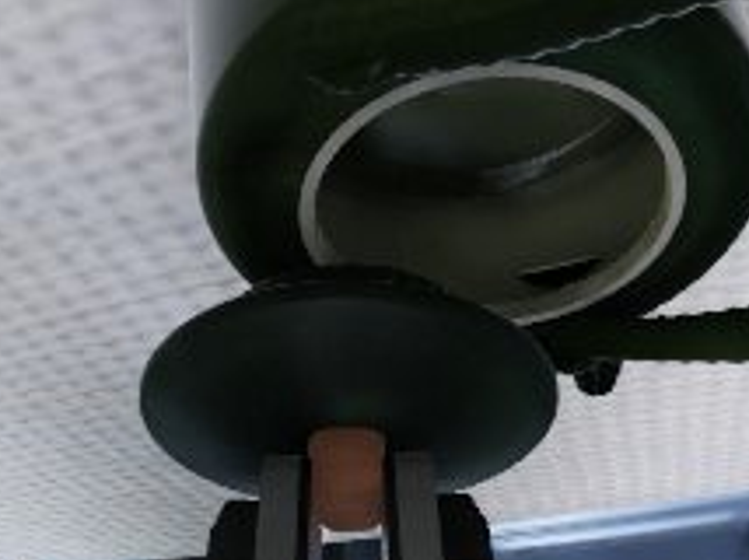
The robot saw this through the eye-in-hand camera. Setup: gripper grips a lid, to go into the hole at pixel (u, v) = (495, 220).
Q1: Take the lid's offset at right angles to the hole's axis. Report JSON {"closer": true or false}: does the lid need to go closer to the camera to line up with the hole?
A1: {"closer": true}
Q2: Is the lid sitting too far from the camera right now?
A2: Yes
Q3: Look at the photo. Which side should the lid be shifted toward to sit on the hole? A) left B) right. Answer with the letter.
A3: B
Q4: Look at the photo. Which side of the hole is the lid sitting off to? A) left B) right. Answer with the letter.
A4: A
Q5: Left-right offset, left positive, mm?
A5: 23 mm
